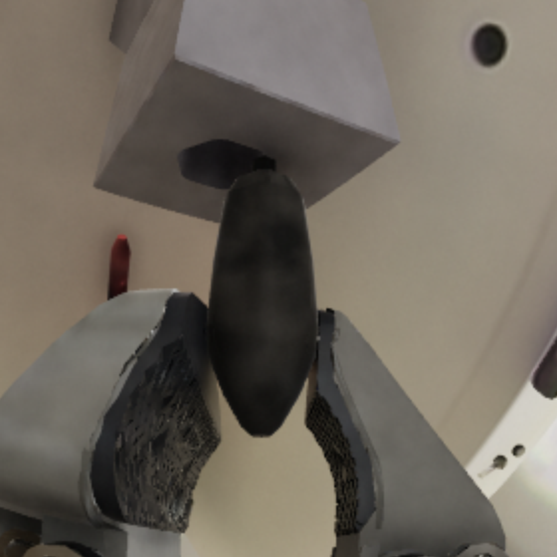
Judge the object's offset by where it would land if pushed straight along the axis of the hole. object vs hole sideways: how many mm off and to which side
9 mm, right
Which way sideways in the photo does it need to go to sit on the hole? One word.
left
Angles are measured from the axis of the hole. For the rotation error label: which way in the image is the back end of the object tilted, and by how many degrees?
Left, 2°
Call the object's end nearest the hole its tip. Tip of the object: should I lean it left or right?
Left.
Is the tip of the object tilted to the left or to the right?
The tip is tilted to the right.
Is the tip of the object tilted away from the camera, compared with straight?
Yes
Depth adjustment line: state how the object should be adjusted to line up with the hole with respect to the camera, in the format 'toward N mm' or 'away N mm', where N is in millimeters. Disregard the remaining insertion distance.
away 3 mm
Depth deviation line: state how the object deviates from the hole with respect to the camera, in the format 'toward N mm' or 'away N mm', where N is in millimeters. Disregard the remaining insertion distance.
toward 3 mm
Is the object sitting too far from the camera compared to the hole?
No
